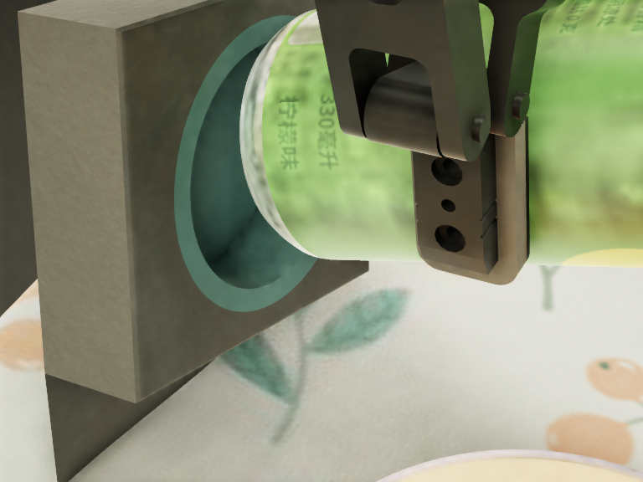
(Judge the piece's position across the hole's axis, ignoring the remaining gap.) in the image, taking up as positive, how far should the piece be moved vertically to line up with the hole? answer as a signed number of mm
-8 mm

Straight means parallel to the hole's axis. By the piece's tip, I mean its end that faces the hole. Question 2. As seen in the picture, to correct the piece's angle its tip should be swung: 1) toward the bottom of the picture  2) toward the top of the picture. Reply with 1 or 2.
2

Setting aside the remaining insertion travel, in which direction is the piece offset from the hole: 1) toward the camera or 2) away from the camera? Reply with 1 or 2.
2
